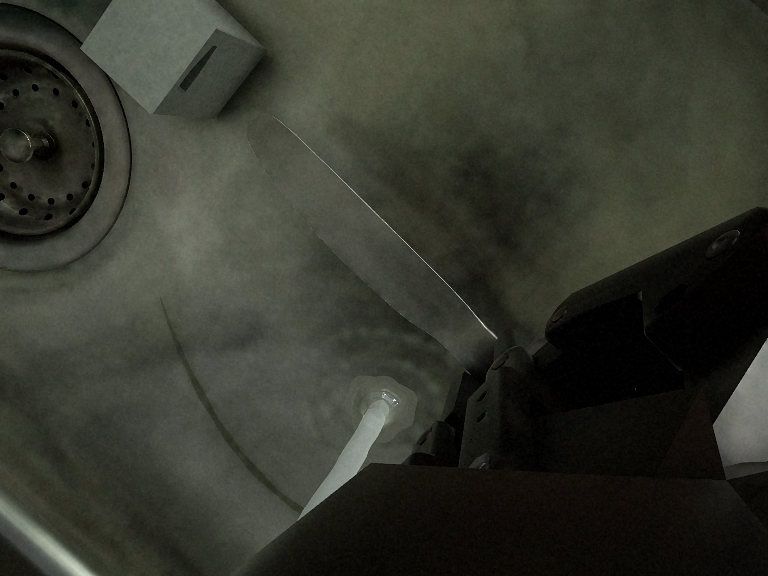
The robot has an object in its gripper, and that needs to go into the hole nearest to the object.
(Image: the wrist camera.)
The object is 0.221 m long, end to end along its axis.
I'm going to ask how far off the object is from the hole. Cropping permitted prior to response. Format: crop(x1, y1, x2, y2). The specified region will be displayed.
crop(110, 0, 400, 290)
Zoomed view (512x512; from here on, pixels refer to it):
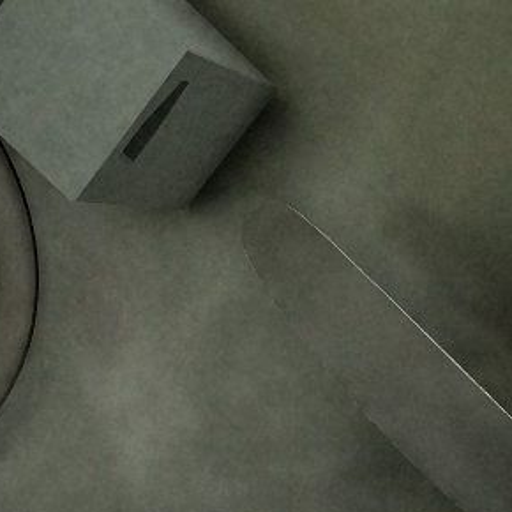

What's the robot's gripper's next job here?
Swing the object's tail end 10.8° farther from the camera, pivoting on its leading end. Shift the object 2.3 mm farther from the camera. Then guide it straight in.

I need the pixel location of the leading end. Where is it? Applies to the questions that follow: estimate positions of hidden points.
[247, 213]

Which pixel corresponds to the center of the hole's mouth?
[153, 123]

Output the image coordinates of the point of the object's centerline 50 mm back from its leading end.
[434, 400]

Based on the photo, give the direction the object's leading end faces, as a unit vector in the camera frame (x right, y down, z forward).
[-0.70, -0.71, 0.11]

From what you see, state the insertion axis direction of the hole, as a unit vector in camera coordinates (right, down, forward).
[-0.73, -0.68, -0.08]

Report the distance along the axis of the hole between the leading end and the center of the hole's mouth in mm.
24.4 mm

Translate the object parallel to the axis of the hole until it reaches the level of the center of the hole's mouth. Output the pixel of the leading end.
[149, 119]

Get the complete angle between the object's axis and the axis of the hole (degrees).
10.9°
